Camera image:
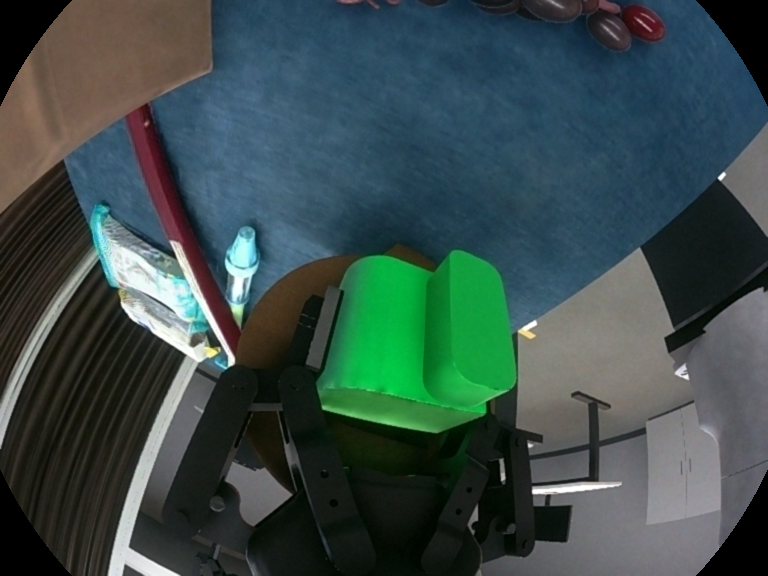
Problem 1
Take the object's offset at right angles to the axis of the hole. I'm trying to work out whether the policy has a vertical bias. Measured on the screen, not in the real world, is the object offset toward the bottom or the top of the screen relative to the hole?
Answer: Top
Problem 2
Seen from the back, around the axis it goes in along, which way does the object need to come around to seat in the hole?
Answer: Clockwise
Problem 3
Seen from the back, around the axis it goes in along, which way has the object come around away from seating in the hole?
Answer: Counterclockwise
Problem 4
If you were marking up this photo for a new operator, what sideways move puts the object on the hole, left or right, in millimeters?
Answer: Right, 5.2 mm
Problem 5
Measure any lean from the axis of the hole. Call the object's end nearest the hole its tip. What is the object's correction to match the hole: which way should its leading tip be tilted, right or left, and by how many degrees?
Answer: Left, 2 degrees
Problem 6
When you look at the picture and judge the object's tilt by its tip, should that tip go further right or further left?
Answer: The tip should go further left.
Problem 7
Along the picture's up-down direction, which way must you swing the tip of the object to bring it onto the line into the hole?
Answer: Upward
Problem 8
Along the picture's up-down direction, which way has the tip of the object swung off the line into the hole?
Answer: Downward
